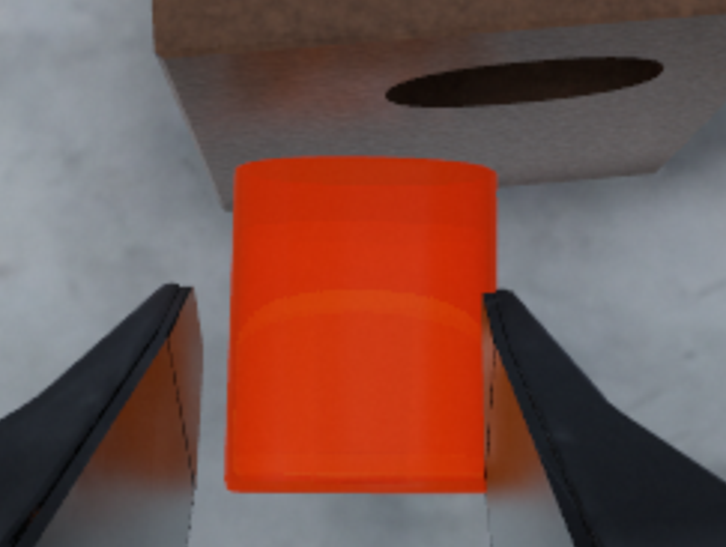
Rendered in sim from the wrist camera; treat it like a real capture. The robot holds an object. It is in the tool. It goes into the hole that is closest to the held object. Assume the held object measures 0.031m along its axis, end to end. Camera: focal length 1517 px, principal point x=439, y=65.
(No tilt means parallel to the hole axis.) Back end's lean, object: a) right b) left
b
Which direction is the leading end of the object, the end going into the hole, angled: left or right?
right
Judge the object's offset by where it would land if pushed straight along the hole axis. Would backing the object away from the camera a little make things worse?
Yes
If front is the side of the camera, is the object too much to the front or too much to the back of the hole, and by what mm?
Too much to the back, 3 mm.
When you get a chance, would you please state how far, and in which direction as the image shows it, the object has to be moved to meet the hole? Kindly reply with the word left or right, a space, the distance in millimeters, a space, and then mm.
right 17 mm
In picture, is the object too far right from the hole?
No
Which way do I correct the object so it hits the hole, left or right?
right
